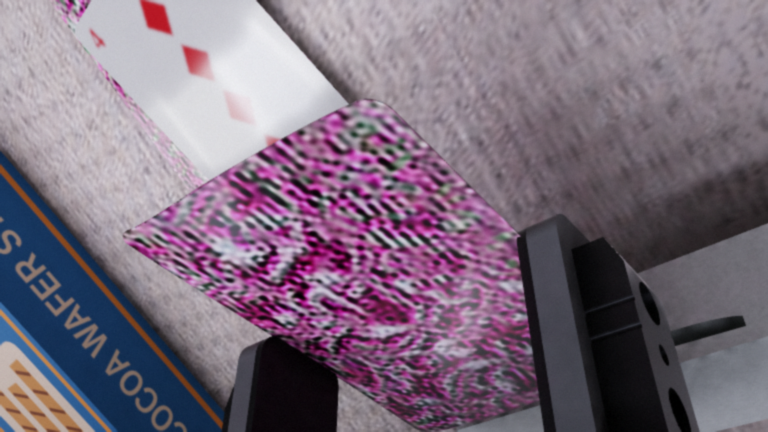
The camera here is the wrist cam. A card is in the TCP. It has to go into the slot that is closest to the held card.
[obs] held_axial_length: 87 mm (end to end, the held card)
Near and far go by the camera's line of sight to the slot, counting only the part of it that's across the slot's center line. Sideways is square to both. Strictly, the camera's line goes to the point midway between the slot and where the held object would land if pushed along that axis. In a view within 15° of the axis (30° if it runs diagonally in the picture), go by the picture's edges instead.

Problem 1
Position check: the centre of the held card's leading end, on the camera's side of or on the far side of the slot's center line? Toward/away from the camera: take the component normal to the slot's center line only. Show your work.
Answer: Leading end at (528, 404), slot at (605, 358)
Gap along the axis ≈ 9.2 mm
Pushed straight in, it lands at (550, 417)
Its miss has a component of 11.4 px away from the camera
Scale that way ≈ 3.93 px/mm
Offset = 11.4 / 3.93 = 2.9 mm
=> Far side
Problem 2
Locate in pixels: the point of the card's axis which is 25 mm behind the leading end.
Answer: (464, 355)
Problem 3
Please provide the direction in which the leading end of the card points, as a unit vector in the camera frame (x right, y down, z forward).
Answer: [0.62, 0.54, 0.56]
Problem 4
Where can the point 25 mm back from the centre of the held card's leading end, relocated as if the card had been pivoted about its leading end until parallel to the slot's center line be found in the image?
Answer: (460, 360)
